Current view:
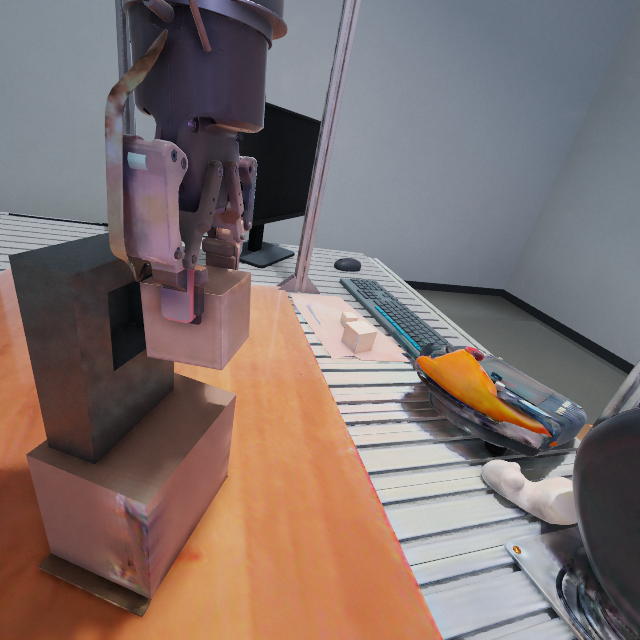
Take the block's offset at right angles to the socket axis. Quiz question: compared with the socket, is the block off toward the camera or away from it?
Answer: Away from it
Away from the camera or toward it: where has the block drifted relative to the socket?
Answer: Away from it
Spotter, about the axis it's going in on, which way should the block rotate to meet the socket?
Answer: Counterclockwise
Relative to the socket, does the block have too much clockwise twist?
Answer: Yes.
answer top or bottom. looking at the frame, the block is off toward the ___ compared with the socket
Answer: top
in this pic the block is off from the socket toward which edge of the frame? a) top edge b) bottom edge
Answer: a
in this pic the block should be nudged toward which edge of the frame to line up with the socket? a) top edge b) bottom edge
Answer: b
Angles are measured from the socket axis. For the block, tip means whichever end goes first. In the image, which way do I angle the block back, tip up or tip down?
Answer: Tip up
